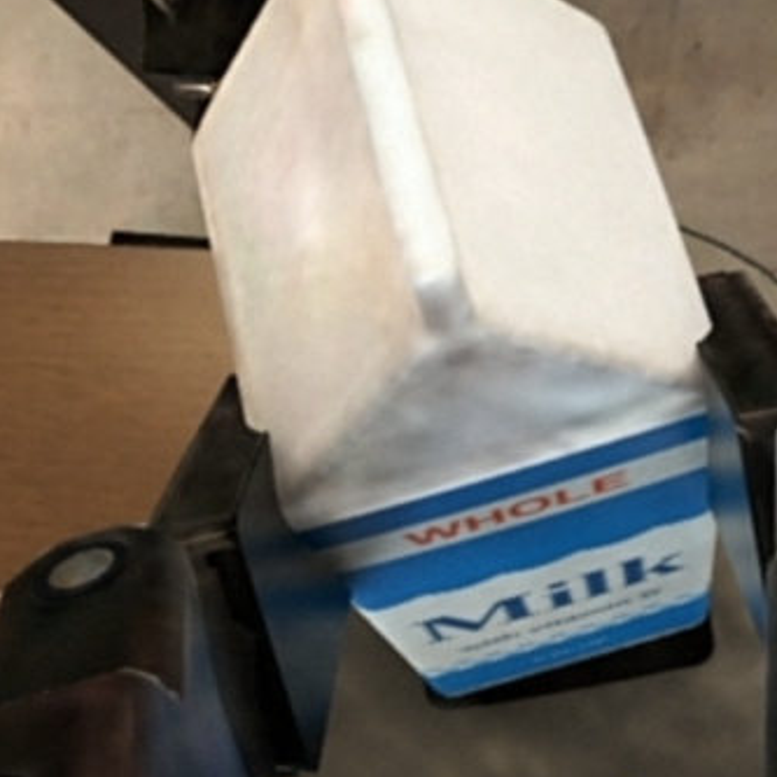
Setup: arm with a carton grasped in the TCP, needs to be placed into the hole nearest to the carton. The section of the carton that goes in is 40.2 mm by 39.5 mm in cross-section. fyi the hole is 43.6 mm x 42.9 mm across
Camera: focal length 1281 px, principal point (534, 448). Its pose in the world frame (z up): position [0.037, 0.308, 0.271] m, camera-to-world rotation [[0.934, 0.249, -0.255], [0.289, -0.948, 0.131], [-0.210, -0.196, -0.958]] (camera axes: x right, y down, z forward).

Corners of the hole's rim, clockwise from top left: (387, 427), (663, 366), (721, 664), (427, 716)
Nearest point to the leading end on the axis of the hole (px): (537, 534)

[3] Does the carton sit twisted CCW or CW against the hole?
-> It sits twisted 7° CCW.

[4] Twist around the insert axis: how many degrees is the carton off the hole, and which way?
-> 7°, counterclockwise

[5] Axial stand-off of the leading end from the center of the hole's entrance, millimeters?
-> Can't tell exactly from nearly end-on: about 0 to 16 mm. A look from the side would settle it.

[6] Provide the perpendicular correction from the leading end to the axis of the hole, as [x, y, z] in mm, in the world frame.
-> [0.0, -0.5, 0.0]
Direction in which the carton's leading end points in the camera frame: [0.11, 0.36, 0.93]
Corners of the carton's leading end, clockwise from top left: (378, 445), (630, 371), (712, 623), (439, 702)

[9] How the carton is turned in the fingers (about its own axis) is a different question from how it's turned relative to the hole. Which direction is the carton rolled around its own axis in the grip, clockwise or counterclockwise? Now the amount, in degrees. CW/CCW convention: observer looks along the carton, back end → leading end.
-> Counterclockwise, 5 deg
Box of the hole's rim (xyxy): [387, 366, 721, 716]

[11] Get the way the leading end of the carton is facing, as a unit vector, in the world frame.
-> [-0.04, -0.19, -0.98]

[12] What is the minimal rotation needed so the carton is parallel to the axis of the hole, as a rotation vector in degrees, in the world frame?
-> [11, -2, 0]
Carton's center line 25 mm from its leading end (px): (516, 469)

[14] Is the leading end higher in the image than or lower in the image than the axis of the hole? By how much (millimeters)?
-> Higher, 0.5 mm

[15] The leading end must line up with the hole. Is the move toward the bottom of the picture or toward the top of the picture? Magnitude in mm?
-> Down, 0.5 mm
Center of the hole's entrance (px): (546, 540)

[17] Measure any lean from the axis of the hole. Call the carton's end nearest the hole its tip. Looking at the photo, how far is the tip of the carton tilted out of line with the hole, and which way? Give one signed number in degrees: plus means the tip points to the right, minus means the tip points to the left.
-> -5°

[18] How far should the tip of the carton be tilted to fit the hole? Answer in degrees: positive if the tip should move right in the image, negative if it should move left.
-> +5°
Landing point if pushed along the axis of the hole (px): (547, 536)

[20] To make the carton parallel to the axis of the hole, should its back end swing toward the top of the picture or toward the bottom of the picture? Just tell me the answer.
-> Down

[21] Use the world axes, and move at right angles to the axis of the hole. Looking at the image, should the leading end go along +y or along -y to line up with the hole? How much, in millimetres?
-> -y, 0.5 mm
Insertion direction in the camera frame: [0.21, 0.20, 0.96]
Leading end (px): (538, 530)
